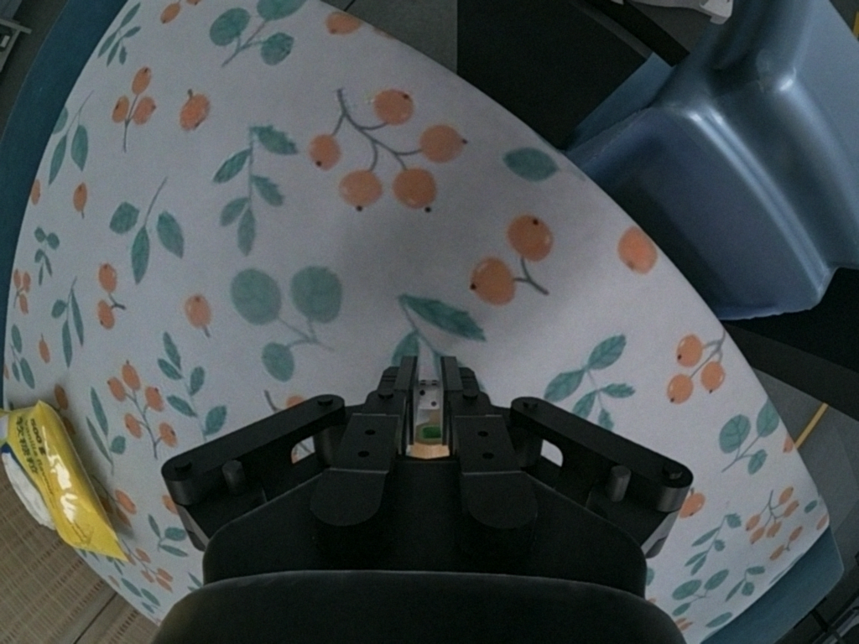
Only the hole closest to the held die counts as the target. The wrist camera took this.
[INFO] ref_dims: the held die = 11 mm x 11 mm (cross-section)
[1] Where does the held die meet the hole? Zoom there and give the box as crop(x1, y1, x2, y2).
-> crop(400, 370, 500, 470)
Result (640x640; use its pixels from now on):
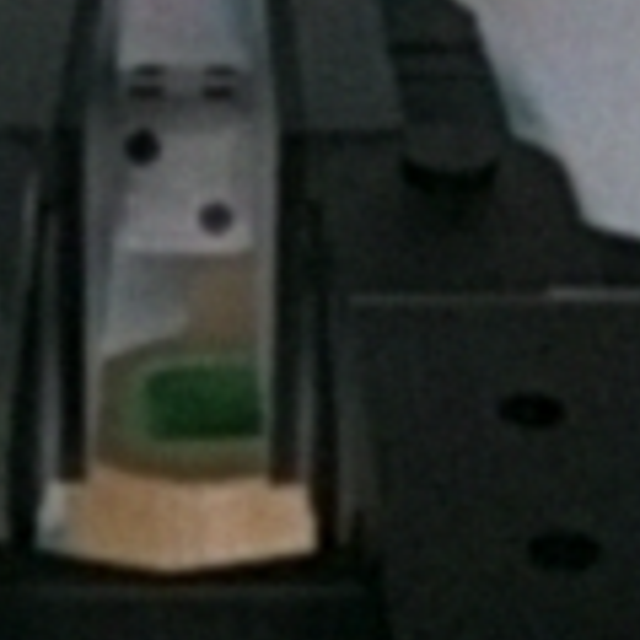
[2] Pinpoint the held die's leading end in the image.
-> (182, 232)
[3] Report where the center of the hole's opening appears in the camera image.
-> (221, 401)
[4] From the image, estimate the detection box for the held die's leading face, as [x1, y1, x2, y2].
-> [100, 204, 260, 262]
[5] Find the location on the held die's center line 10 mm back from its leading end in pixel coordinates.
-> (183, 94)
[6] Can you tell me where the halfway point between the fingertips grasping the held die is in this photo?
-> (185, 90)
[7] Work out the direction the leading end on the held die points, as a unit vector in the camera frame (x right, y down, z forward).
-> [-0.01, 0.99, 0.13]
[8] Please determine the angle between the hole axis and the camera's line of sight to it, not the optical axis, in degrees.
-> 62
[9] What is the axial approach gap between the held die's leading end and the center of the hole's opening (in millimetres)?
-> 16
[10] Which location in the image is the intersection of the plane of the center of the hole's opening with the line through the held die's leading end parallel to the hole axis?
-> (199, 433)
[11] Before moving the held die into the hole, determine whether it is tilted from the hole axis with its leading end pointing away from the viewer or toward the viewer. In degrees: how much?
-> 3 deg toward
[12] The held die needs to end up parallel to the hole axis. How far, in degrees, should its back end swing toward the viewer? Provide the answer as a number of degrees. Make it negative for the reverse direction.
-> 3
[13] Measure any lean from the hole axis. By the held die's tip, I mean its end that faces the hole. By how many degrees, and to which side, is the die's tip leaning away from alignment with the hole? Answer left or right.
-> 5 degrees, left
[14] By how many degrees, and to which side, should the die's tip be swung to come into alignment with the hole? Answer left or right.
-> 5 degrees, right
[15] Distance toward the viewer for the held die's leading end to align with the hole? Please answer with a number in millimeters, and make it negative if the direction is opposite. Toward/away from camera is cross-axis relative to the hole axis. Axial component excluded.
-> -5
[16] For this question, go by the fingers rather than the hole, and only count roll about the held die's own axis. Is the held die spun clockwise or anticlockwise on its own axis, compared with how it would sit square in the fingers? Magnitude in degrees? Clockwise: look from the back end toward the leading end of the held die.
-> 2 deg clockwise
